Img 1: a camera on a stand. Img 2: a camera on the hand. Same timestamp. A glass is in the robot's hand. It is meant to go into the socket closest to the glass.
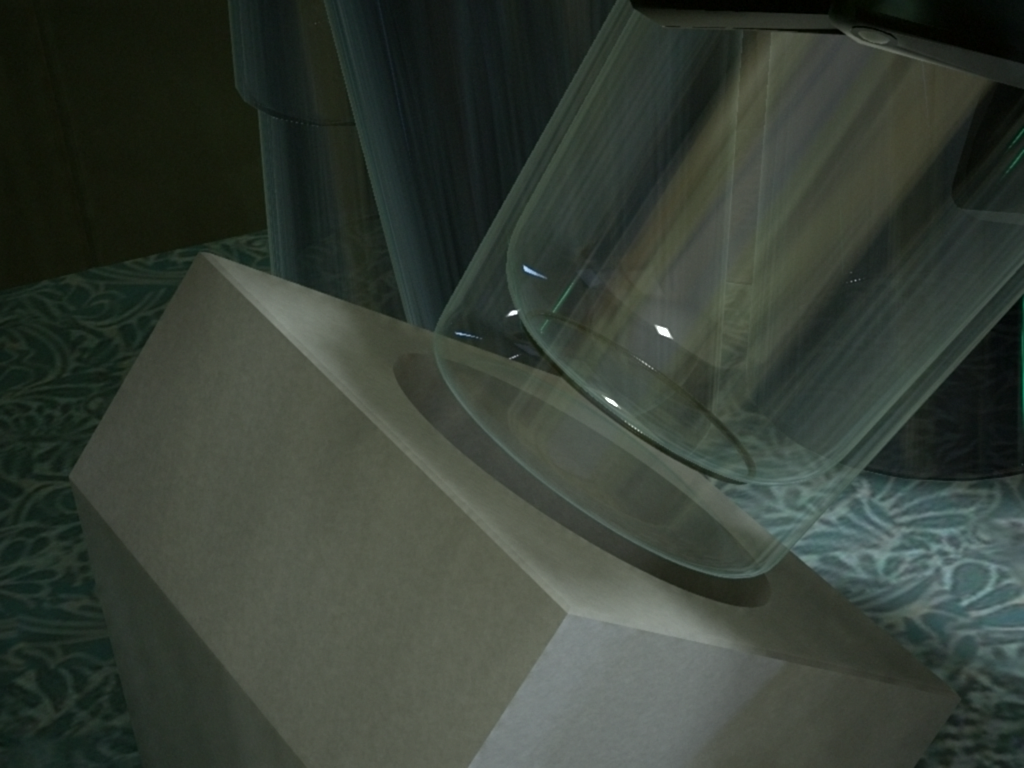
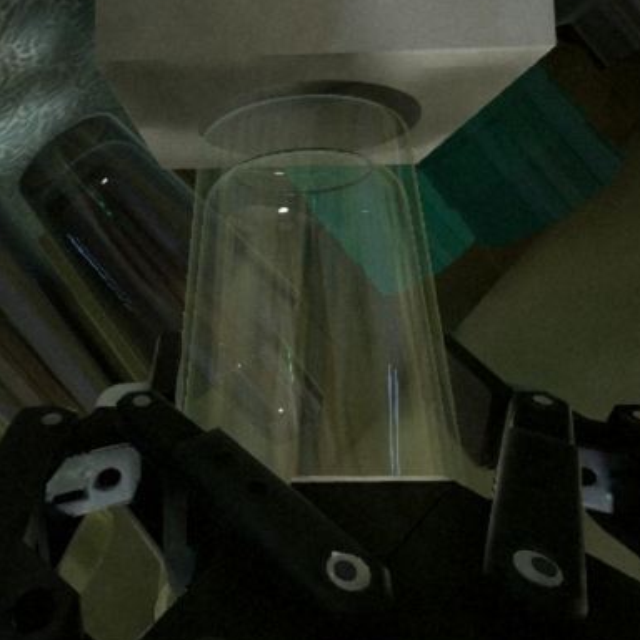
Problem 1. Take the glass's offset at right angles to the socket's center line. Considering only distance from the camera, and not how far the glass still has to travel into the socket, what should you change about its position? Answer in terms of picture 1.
Move it closer to the camera
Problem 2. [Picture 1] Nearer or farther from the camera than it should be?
farther
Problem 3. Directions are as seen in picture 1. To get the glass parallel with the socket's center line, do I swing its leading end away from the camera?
No
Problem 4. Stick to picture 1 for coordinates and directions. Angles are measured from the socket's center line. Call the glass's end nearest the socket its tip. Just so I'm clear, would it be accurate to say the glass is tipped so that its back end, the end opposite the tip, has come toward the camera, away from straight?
Yes
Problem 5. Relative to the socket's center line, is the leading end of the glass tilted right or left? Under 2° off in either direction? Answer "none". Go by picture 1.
Left
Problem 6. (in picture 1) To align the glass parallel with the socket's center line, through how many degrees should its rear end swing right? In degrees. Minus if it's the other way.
-3
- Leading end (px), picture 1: (594, 459)
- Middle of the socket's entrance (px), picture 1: (583, 475)
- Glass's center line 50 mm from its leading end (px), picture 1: (783, 194)
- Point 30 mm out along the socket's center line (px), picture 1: (688, 311)
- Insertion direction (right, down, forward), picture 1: [-0.52, 0.83, 0.20]
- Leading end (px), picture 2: (300, 136)
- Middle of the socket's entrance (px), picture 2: (305, 127)
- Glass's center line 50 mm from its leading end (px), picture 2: (305, 294)
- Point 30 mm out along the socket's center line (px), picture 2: (306, 221)
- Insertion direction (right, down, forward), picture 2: [0.00, -1.00, 0.08]
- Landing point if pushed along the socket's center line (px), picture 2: (300, 128)
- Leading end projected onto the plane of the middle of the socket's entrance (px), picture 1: (585, 473)
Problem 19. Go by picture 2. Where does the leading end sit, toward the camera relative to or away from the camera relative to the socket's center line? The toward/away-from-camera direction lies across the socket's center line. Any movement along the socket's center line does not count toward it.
Away
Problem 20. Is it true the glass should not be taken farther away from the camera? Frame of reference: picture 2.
Yes
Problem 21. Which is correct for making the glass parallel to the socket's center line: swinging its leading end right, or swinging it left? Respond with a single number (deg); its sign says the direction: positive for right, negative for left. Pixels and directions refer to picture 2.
+1
